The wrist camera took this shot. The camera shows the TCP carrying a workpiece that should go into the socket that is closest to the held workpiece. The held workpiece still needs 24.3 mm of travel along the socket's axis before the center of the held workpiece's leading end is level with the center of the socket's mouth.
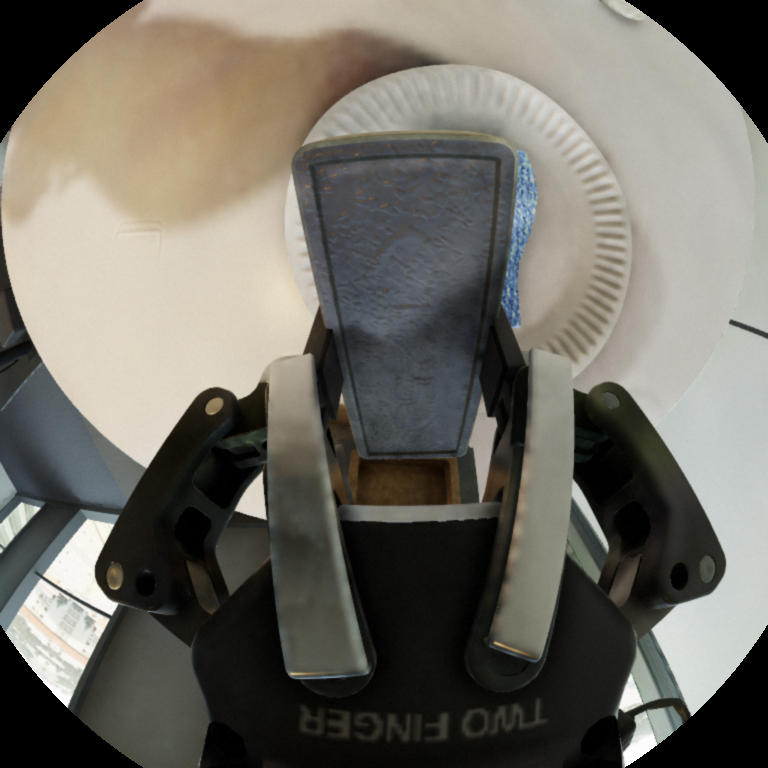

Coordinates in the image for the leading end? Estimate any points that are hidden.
[411, 432]
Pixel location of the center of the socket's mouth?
[405, 484]
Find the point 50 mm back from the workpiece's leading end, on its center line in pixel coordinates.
[411, 358]
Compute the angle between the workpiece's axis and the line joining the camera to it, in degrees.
33 deg
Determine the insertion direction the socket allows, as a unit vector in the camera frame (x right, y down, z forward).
[-0.09, 0.64, 0.76]
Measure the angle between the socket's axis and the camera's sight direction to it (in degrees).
24 deg
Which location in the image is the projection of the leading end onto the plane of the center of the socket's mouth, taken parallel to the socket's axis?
[404, 455]
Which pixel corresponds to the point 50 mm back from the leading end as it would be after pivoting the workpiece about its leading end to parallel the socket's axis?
[433, 361]
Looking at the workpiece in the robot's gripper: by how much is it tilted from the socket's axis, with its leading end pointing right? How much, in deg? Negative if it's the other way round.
10
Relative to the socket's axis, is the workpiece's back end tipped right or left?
left
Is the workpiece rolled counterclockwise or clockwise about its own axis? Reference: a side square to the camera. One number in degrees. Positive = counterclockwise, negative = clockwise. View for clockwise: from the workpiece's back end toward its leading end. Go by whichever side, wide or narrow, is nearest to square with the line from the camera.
1
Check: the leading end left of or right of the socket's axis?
left
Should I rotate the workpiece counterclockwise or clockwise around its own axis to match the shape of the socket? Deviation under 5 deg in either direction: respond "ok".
ok
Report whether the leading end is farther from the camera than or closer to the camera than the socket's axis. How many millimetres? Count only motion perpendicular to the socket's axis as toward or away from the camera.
farther, 17 mm
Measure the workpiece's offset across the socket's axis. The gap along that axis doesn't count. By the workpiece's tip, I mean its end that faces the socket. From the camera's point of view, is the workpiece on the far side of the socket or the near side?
The far side
